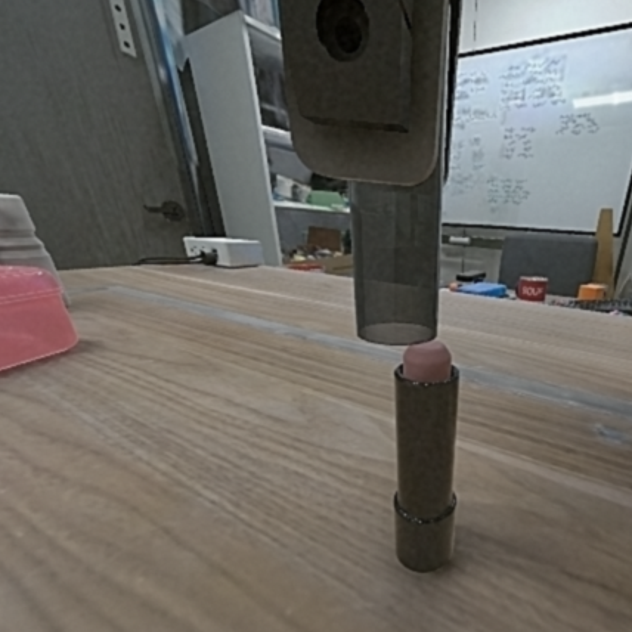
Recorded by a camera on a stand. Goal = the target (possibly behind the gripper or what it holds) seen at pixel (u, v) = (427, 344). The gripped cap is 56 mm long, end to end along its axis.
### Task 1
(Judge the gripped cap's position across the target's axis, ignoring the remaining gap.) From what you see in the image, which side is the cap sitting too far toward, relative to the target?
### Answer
The left
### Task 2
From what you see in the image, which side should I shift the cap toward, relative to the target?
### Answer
The right
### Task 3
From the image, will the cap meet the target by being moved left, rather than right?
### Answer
No
